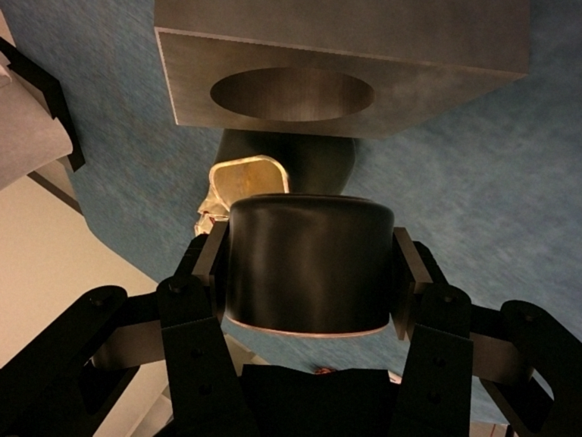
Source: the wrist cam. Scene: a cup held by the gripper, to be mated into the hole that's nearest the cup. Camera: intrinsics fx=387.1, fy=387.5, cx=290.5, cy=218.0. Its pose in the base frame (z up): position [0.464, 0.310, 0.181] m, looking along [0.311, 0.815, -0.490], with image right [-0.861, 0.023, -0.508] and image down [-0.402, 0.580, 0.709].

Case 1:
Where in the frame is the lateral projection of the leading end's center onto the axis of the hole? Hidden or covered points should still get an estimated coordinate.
(291, 199)

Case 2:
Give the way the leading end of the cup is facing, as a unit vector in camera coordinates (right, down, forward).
[0.04, -1.00, 0.04]

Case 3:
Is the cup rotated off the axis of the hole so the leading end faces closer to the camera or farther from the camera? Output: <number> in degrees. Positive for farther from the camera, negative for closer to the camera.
2

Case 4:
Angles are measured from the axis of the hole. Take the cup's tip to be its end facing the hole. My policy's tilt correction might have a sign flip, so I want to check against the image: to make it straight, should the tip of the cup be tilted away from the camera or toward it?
The tip should be tilted toward the camera.

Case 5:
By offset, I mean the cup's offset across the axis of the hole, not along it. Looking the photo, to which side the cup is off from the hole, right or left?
Right

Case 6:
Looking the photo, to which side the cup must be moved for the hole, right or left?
Left

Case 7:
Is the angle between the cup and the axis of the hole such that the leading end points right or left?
right

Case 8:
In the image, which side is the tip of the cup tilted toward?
Right

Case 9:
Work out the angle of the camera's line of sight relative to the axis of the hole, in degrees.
72

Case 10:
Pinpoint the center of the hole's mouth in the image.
(292, 99)

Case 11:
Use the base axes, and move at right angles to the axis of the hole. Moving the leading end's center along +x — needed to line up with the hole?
yes

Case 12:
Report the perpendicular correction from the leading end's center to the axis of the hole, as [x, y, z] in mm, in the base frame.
[6.5, 0.2, 3.4]

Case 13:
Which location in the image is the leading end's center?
(311, 199)

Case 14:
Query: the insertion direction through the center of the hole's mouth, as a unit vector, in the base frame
[0.39, -0.57, -0.72]

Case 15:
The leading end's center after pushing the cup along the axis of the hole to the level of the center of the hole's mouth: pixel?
(313, 99)

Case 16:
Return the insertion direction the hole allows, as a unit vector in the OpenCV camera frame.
[0.02, -1.00, 0.01]
